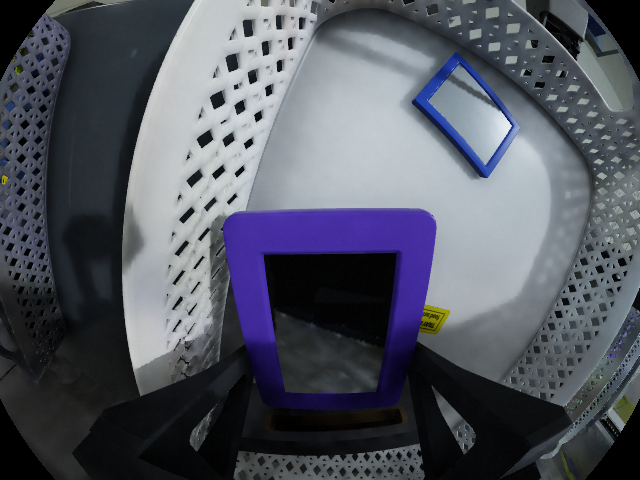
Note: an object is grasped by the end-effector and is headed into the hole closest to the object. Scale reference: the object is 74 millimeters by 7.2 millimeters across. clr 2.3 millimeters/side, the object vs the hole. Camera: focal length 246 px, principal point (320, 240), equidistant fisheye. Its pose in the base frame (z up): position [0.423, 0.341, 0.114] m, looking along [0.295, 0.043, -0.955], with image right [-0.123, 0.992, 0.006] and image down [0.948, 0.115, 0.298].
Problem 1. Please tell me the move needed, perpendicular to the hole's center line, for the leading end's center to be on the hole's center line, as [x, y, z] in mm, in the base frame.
[-0.5, 3.0, 1.9]
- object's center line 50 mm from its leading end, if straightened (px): (328, 340)
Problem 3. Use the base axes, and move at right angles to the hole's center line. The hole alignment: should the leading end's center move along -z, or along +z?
+z
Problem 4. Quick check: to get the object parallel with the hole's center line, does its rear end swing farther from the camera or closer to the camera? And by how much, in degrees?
farther, 1°
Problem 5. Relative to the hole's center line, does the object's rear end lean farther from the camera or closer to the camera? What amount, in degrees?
closer, 1°
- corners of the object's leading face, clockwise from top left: (268, 397), (392, 396), (394, 406), (266, 407)
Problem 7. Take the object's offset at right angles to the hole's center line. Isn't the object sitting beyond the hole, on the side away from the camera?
Yes
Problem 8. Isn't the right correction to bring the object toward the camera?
Yes
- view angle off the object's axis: 33°
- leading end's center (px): (330, 405)
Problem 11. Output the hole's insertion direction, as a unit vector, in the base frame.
[0.99, 0.17, 0.00]
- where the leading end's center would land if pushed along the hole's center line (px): (331, 420)
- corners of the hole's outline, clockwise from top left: (271, 414), (399, 407), (403, 422), (269, 430)
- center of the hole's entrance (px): (336, 422)
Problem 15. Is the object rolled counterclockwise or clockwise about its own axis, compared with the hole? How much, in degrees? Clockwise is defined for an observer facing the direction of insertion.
clockwise, 2°
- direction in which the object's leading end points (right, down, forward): [0.03, 0.95, 0.32]
